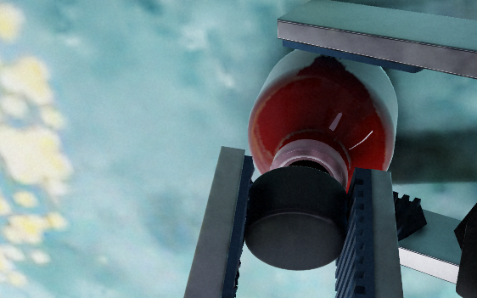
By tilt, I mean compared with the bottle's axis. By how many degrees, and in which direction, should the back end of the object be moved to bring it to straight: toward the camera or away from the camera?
14°, toward the camera
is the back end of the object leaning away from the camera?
yes
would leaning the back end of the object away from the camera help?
no
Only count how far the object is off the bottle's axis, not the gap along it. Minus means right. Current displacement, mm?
1.1 mm
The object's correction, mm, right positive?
1.1 mm
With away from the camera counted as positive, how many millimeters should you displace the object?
2.4 mm
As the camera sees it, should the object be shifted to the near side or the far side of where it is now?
the far side
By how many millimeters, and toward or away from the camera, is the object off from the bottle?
2.4 mm toward the camera.
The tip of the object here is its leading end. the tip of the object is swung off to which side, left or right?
left
